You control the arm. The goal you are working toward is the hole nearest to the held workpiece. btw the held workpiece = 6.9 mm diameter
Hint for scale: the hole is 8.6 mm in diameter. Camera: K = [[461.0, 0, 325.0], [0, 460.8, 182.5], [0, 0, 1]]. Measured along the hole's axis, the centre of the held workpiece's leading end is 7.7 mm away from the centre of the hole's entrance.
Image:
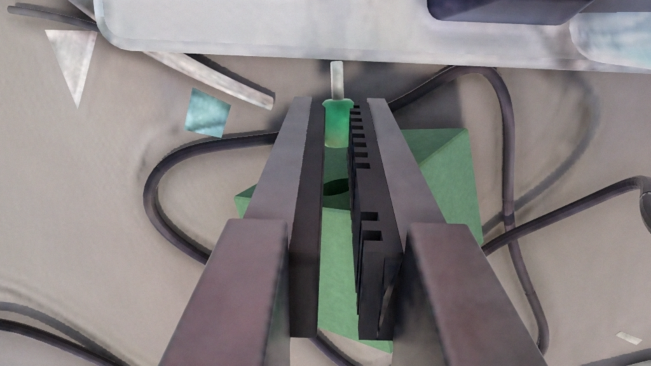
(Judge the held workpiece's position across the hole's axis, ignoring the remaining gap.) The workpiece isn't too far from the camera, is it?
Yes, it is.
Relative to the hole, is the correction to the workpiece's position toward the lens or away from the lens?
Toward the lens
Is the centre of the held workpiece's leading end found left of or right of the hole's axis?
right
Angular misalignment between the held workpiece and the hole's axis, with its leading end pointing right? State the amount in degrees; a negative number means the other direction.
-11
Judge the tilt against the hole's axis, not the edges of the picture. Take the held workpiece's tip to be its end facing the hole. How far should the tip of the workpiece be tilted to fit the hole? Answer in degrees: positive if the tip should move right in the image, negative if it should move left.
+11°
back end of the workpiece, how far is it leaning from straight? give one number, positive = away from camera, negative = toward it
+3°
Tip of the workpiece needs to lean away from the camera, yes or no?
Yes
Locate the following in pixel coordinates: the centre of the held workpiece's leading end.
[339, 144]
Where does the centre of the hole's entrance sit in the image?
[336, 186]
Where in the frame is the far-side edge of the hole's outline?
[335, 179]
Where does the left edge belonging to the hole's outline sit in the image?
[316, 191]
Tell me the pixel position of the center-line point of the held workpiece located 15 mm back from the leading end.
[336, 69]
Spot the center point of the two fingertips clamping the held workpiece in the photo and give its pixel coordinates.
[338, 127]
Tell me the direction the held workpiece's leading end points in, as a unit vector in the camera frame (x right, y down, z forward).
[0.04, 0.96, 0.29]
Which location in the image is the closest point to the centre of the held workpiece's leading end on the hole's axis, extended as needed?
[328, 151]
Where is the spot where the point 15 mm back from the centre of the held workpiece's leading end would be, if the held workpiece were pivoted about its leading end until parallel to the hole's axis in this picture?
[321, 72]
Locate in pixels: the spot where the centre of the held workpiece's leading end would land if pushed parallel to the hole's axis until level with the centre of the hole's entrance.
[347, 179]
